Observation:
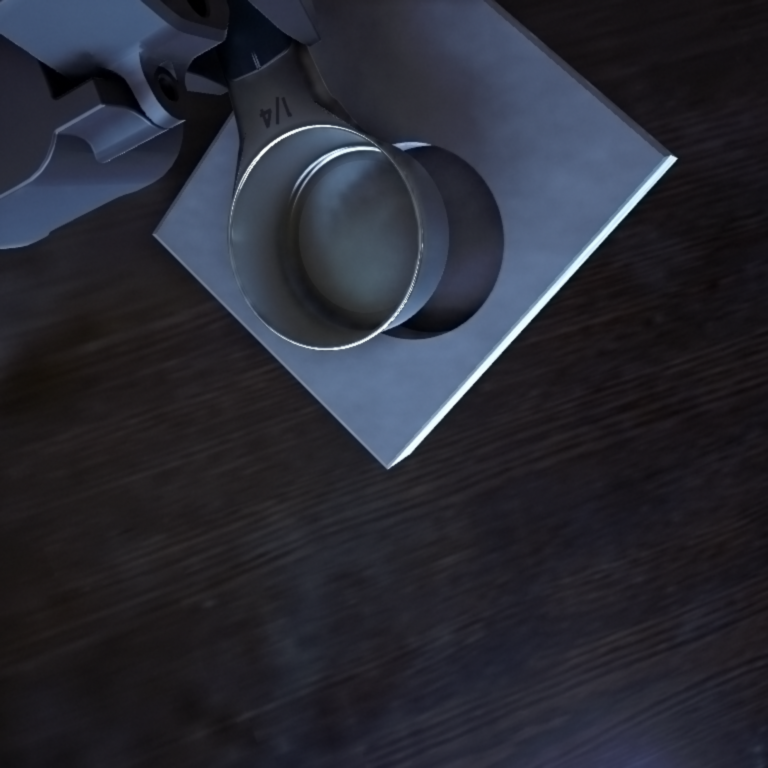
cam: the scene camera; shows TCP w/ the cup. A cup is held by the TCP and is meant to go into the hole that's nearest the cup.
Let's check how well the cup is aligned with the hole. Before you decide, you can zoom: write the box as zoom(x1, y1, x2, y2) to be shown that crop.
zoom(210, 0, 600, 390)
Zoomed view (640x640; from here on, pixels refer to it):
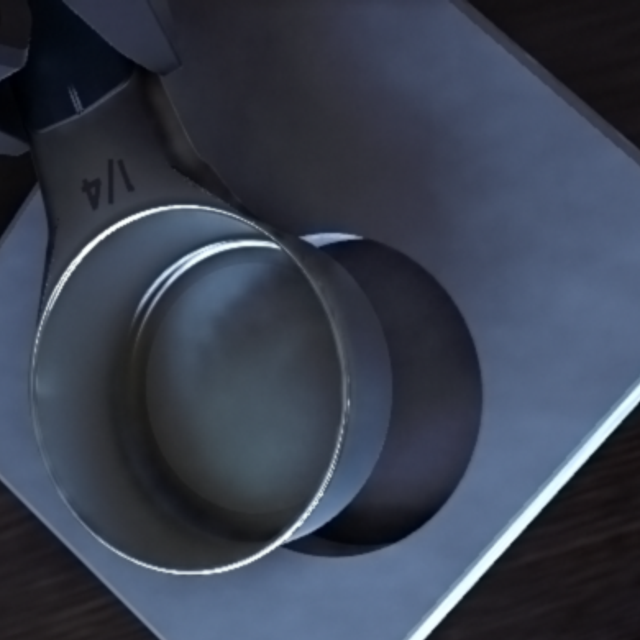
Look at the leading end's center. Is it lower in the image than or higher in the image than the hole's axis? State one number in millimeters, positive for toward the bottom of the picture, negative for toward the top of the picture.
-2.8
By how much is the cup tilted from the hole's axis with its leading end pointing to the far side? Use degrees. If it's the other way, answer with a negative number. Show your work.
If it were straight, the cup would be seen about 24° from end-on
It's seen about 28° from end-on
Its rear end leans 28 - 24 = 4° to the far side, so its leading end points to the near side
Answer: -4
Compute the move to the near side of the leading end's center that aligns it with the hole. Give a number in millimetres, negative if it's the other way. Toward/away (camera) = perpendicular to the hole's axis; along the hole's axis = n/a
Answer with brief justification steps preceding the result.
Leading end at x=253, y=389, hole at x=326, y=398
Gap along the axis ≈ 10.3 mm
Pushed straight in, it lands at x=275, y=387
Its miss has a component of 49.5 px to the far side
Scale that way ≈ 5.12 px/mm
Offset = 49.5 / 5.12 = 9.7 mm
Answer: 9.7
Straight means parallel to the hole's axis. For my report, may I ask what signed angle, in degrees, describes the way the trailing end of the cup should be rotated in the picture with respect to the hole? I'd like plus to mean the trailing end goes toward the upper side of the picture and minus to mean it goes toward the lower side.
-2°
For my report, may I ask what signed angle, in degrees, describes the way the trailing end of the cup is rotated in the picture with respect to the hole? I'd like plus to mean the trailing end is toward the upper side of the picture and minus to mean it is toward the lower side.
+2°
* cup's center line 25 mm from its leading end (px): x=180, y=391
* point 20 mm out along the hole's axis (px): x=284, y=403
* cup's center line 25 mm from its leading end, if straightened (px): x=190, y=395
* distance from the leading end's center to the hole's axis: 10.1 mm
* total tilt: 4 degrees
